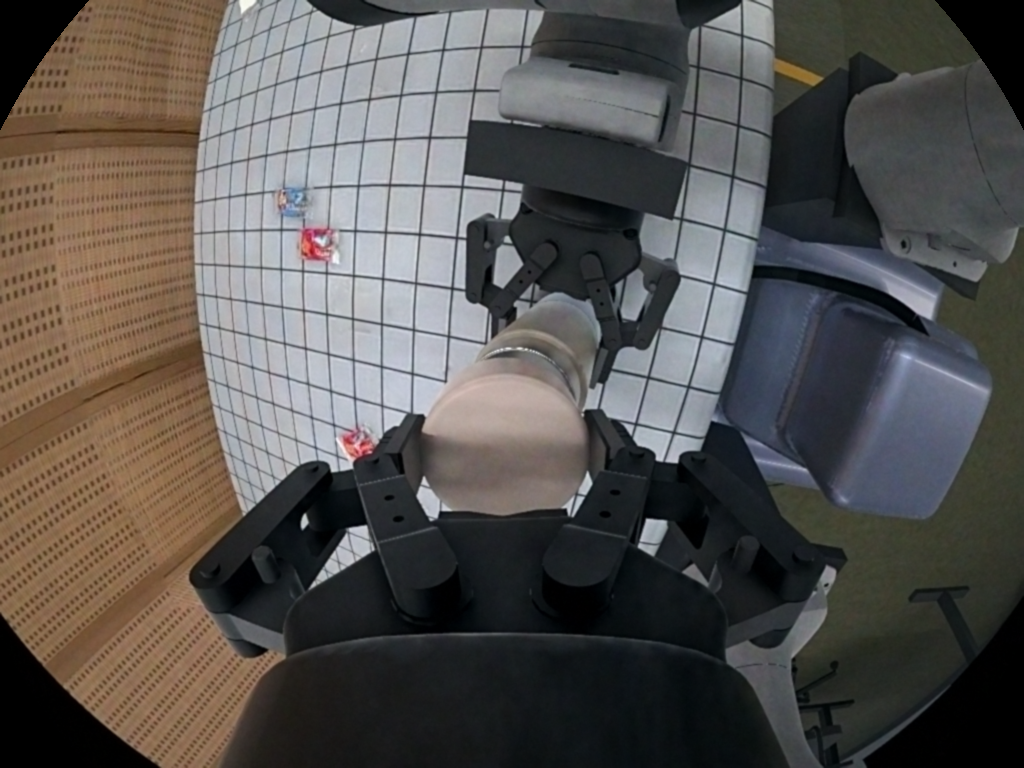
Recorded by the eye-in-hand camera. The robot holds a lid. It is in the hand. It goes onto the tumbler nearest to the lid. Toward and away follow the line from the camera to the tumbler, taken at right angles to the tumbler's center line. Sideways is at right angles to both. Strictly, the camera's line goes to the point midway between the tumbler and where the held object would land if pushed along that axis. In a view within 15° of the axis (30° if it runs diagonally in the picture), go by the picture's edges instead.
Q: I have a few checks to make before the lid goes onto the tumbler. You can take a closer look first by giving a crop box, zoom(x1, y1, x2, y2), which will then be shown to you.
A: zoom(380, 270, 650, 540)
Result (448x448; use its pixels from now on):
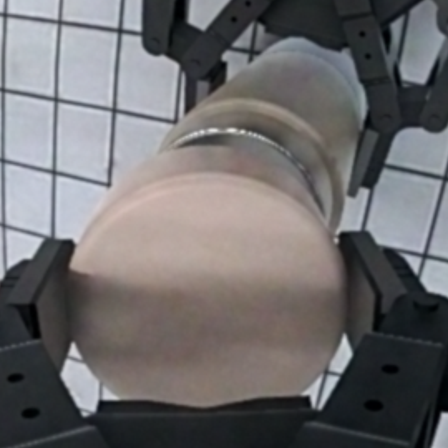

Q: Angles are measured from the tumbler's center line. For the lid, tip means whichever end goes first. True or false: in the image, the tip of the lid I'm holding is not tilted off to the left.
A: False

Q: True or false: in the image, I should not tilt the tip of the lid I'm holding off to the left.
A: True

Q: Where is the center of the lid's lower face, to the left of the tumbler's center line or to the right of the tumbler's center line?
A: right

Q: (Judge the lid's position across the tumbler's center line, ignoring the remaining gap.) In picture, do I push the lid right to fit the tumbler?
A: No

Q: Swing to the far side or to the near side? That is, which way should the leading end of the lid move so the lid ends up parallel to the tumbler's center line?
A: near side

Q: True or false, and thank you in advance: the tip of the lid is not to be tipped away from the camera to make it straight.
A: True

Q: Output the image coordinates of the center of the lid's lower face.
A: (207, 267)

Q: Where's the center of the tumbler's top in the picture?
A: (229, 220)

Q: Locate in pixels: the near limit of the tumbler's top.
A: (276, 141)

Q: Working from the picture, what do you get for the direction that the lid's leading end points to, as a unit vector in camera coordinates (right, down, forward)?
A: [-0.02, -0.30, 0.95]

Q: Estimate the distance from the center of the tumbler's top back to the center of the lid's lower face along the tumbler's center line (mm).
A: 29 mm

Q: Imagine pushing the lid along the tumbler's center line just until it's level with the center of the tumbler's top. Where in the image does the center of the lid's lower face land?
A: (234, 221)
